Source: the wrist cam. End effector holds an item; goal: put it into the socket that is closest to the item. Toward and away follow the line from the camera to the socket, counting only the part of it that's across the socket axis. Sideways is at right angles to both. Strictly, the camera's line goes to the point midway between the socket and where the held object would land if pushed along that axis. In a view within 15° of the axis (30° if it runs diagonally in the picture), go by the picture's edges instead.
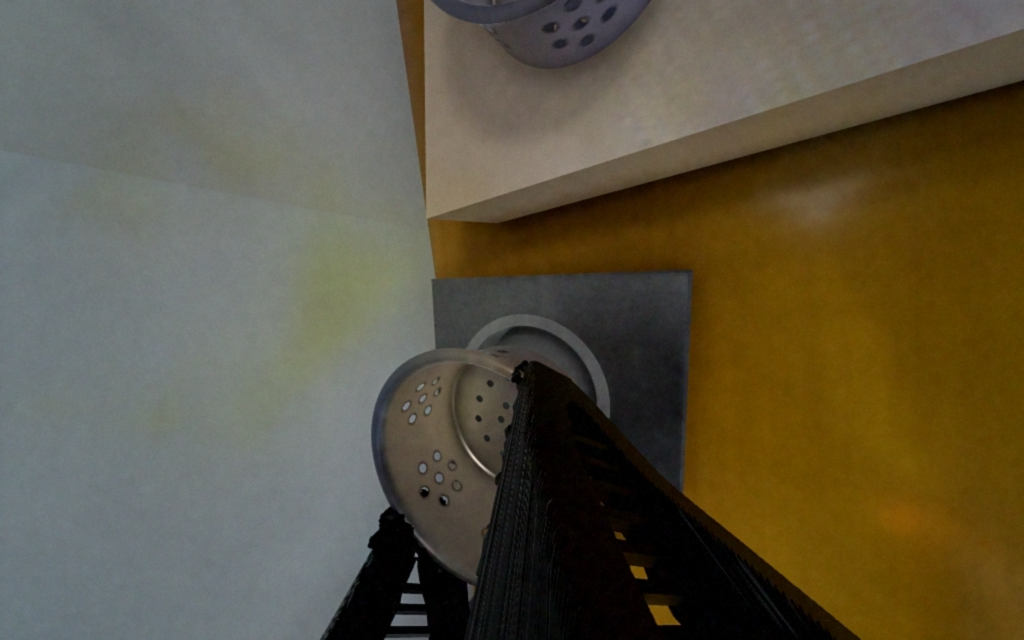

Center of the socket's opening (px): [525, 395]
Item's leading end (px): [516, 419]
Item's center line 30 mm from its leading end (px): [476, 464]
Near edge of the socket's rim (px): [575, 351]
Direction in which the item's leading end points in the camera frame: [0.41, -0.17, 0.90]
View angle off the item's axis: 36°
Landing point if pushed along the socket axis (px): [543, 394]
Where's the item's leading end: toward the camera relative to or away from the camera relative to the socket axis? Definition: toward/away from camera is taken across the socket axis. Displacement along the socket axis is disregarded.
Toward
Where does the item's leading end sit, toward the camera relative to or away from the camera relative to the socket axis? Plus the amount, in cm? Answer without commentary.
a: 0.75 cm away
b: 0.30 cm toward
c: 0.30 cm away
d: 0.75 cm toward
d
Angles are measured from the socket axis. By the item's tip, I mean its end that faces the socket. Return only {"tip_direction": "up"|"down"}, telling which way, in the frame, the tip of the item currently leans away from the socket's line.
{"tip_direction": "up"}
